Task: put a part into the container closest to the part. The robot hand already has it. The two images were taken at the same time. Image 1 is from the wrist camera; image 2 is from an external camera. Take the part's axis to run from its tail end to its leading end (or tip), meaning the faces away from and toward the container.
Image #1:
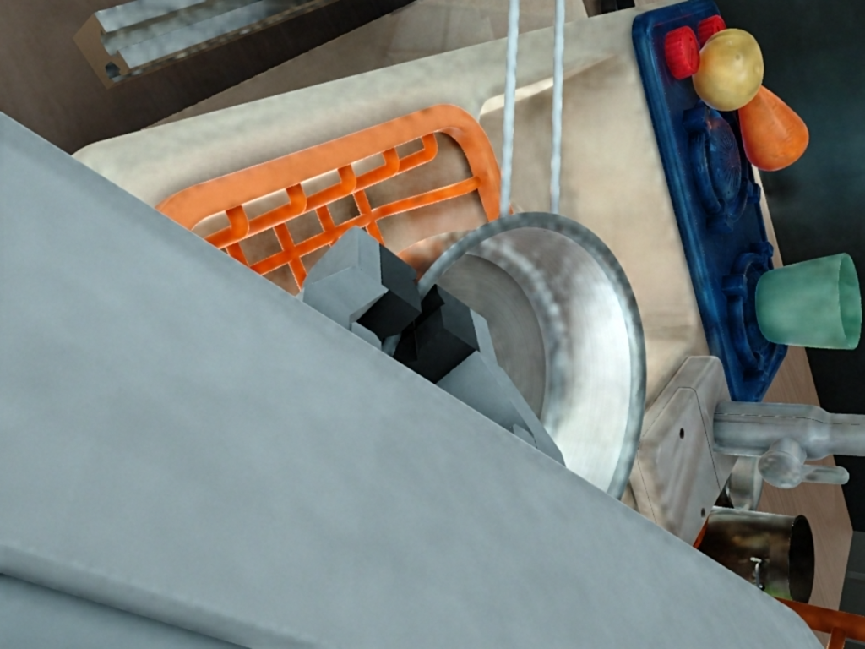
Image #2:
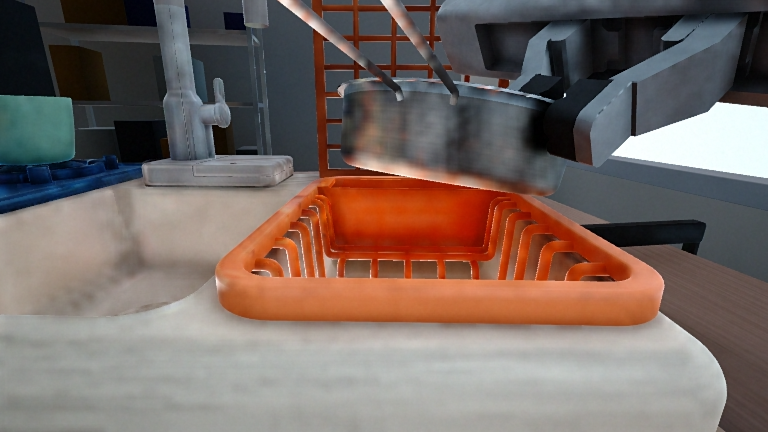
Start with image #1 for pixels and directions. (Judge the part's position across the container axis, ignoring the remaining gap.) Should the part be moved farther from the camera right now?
Yes
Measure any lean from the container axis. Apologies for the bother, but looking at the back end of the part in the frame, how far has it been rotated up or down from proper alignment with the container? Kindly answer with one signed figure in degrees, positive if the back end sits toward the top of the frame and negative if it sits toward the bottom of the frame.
-11°
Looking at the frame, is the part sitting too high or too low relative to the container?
Too high
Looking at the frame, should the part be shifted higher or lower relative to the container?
Lower
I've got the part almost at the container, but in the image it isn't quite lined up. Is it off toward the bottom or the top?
top
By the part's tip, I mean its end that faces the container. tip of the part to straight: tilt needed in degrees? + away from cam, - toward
-3°
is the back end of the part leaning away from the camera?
no
